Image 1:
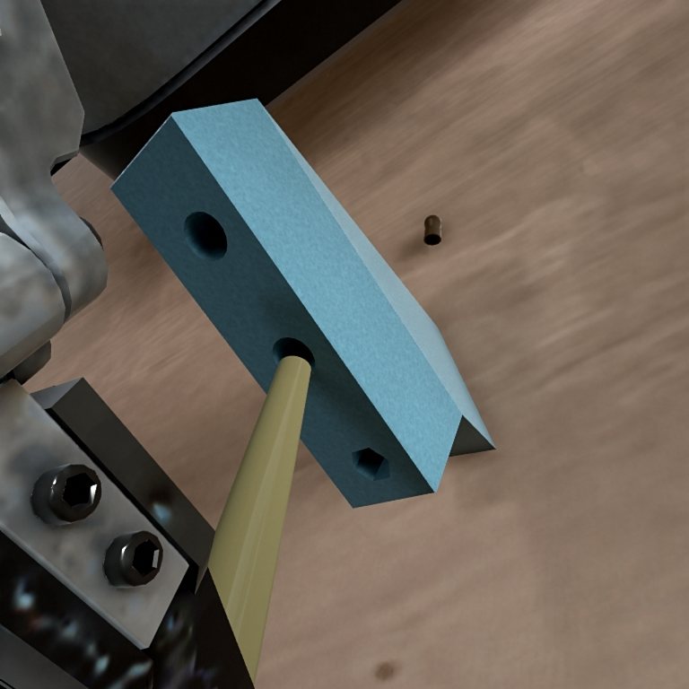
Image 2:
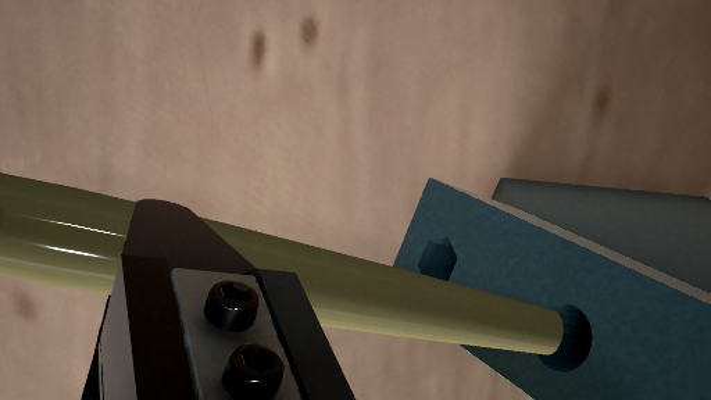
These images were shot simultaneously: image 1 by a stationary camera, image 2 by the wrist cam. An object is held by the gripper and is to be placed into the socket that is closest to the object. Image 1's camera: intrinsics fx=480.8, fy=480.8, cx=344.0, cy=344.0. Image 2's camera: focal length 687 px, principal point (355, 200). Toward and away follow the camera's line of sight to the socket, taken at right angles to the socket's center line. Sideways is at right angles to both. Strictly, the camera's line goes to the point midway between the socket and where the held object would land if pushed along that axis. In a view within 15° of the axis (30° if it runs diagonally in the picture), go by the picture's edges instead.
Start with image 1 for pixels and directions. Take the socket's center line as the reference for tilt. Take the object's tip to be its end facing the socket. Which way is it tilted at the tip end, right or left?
left

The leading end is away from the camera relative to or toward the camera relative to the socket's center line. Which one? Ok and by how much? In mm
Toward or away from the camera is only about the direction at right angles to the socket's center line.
0.5 mm away
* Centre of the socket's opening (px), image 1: (293, 358)
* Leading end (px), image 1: (295, 367)
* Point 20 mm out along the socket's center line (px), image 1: (253, 402)
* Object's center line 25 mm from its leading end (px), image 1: (273, 445)
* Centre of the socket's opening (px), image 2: (561, 337)
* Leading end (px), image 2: (549, 332)
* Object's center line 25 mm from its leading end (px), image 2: (432, 309)
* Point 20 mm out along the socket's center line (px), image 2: (494, 324)
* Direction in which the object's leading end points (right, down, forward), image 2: [0.92, 0.22, 0.31]
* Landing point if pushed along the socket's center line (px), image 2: (553, 333)
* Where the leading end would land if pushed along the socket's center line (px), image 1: (297, 364)

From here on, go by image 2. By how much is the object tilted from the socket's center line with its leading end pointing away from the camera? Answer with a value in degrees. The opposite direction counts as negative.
-19

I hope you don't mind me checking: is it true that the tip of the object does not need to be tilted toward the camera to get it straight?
Yes
